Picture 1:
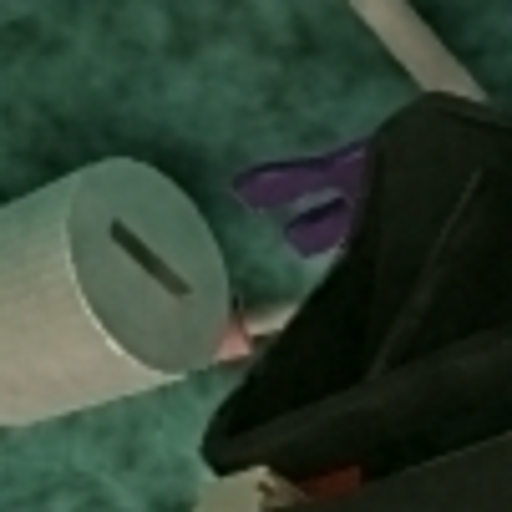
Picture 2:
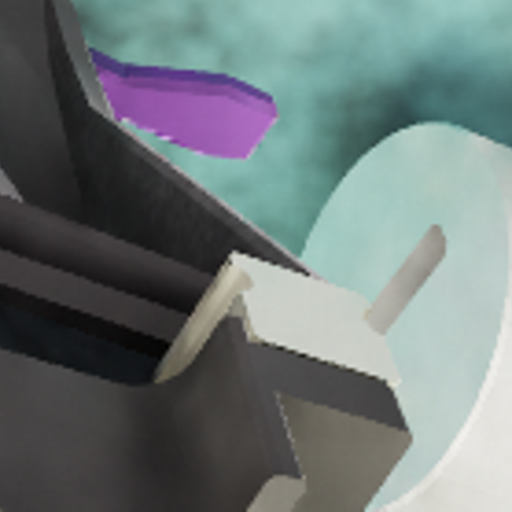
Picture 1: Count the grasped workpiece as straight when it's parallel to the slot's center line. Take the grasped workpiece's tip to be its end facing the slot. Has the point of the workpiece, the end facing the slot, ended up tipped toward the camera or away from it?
Toward the camera

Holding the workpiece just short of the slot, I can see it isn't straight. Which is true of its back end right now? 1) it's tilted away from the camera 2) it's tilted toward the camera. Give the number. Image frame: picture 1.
1

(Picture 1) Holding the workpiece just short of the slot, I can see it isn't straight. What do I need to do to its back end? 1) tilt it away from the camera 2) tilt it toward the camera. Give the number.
2

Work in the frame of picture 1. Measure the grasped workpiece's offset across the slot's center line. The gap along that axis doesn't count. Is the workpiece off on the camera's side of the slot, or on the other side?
the other side

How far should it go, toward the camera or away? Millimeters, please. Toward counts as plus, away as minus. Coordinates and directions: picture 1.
+6.7 mm

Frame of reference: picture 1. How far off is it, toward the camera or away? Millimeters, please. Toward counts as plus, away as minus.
-6.7 mm

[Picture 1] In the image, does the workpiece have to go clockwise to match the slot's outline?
Yes.

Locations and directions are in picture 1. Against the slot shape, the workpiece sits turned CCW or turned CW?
CCW

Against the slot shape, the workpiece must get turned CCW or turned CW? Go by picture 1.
CW
